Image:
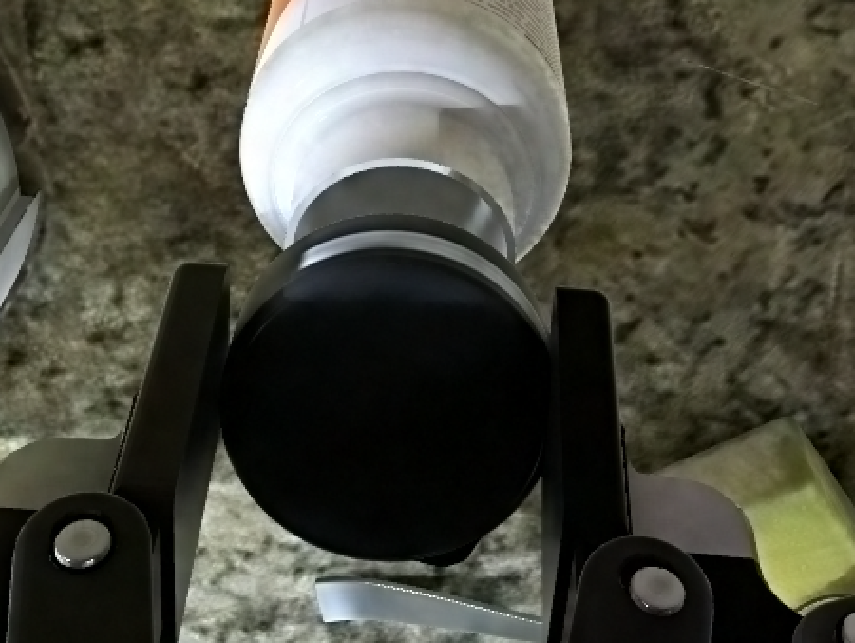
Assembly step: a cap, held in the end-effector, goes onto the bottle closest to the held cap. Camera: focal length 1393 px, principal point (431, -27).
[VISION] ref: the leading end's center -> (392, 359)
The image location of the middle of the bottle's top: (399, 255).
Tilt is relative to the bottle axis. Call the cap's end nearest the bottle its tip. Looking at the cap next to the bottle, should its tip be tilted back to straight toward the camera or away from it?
Its tip should be tilted back toward the camera.
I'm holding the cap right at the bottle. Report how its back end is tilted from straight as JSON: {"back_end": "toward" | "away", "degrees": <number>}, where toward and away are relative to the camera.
{"back_end": "toward", "degrees": 12}
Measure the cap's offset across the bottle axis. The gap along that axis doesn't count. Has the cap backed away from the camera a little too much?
Yes
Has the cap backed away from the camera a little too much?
Yes
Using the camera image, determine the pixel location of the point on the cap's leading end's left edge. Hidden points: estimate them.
(233, 349)
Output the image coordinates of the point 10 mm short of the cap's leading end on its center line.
(389, 401)
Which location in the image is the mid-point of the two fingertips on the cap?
(392, 332)
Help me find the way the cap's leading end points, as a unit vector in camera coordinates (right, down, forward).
[0.01, -0.24, 0.97]
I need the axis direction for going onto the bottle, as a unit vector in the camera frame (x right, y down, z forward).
[0.01, -0.44, 0.90]
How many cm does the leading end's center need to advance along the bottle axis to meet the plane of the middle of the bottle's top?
1.64 cm
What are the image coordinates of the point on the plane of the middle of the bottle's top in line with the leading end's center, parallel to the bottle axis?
(396, 277)
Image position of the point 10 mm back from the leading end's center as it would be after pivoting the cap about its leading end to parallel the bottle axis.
(388, 416)
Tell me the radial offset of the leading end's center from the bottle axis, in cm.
0.36 cm
